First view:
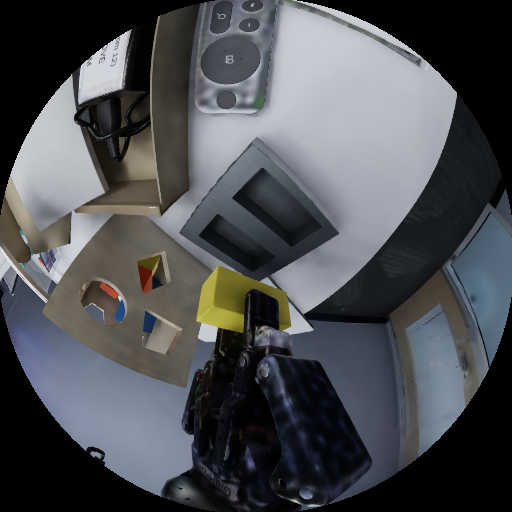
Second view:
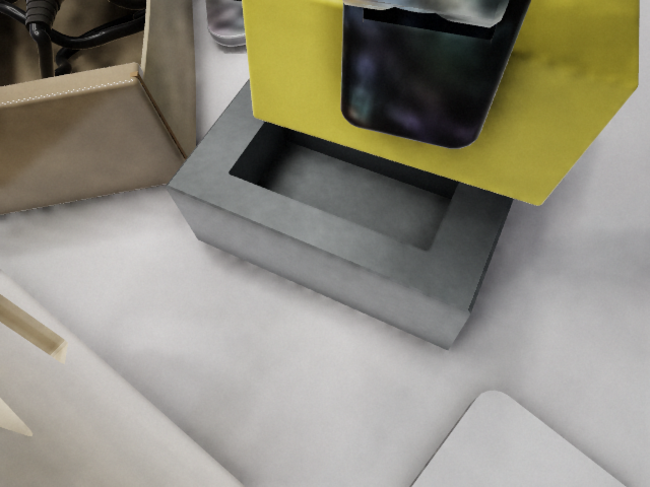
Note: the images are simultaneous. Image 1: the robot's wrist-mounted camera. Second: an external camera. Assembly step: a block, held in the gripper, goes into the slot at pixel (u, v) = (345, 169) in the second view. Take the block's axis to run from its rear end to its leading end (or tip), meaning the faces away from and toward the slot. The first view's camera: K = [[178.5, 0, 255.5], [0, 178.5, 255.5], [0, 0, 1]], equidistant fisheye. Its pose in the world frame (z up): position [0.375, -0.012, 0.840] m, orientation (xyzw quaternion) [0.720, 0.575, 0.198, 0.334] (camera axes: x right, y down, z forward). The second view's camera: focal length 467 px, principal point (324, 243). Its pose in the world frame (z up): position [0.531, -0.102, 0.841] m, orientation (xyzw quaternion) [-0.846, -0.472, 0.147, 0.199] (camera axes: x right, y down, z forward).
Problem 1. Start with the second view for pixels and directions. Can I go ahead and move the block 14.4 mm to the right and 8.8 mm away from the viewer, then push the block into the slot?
No. That move goes the wrong way. Tilt the block's rear end 7° to the left, pivoting on its leading end. Twist it 7° clockwise, as seen from its rear end. Shift the block 14.4 mm to the left and 8.8 mm away from the viewer. Then guide it straight in.
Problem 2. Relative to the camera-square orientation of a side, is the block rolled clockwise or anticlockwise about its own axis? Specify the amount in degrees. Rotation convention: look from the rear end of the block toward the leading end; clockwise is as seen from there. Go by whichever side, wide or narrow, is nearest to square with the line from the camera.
3° clockwise
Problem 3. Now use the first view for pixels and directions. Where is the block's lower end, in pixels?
(245, 289)
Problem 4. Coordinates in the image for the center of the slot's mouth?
(237, 246)
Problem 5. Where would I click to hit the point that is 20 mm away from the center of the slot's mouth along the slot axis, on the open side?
(232, 264)
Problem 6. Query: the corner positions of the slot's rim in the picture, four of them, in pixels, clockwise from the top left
(217, 213), (276, 257), (252, 272), (198, 235)
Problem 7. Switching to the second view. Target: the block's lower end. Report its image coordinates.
(408, 113)
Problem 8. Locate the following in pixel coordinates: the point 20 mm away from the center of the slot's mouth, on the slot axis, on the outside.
(343, 118)
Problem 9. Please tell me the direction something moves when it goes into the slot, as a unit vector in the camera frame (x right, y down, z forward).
[0.06, 0.47, 0.88]
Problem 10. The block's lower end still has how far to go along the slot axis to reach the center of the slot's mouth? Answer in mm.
31.2 mm
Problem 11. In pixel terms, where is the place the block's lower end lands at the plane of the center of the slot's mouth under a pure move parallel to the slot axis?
(397, 197)
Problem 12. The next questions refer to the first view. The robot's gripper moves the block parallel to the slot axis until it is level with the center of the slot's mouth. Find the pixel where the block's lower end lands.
(250, 258)
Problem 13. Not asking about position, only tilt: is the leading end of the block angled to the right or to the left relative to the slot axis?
left
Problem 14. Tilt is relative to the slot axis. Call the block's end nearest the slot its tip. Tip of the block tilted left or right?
Left
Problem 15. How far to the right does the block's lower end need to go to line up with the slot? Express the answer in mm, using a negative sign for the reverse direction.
-12.8
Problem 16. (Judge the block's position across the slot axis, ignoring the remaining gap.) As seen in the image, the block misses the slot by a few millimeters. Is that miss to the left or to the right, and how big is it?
To the right, 12.8 mm
